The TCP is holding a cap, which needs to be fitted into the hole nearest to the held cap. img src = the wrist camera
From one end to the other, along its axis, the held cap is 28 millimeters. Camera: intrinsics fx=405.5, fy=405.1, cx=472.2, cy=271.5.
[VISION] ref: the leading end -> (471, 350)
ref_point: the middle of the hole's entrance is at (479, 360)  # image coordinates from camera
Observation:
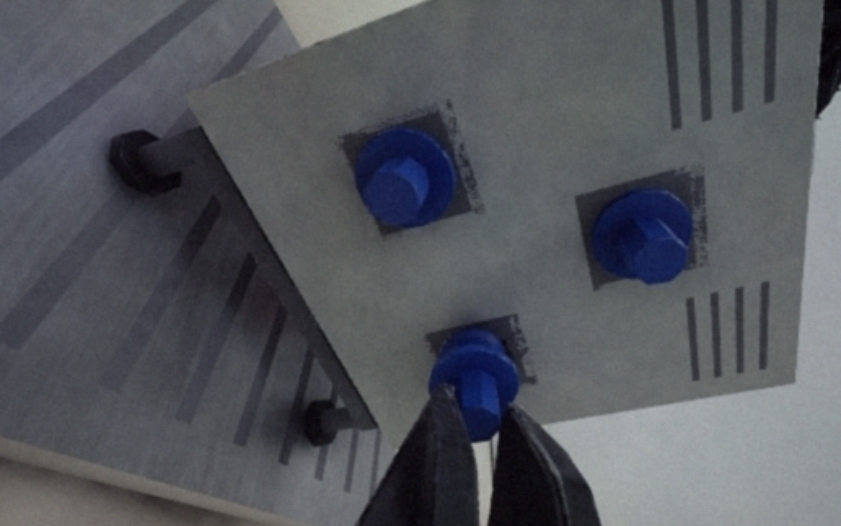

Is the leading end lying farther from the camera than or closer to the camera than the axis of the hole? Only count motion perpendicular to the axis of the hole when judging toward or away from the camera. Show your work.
Leading end at (471, 350), hole at (479, 360)
Gap along the axis ≈ 2.5 mm
Pushed straight in, it lands at (472, 345)
Its miss has a component of 14.3 px closer to the camera
Scale that way ≈ 2.65 px/mm
Offset = 14.3 / 2.65 = 5.4 mm
So: closer
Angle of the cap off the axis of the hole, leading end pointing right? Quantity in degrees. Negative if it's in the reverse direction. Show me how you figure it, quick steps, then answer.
Leading end at (471, 350)
20 mm back along its center line: (474, 400)
If it were straight, that would be at (466, 403)
The difference has a component of 7.5 px right
At about 4.13 px/mm, that's 7.5 / 4.13 = 1.8 mm
Its back end leans asin(1.8 / 20) = 5° that way, so its leading end points left
So: -5
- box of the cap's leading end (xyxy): [442, 325, 501, 374]
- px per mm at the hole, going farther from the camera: 2.6
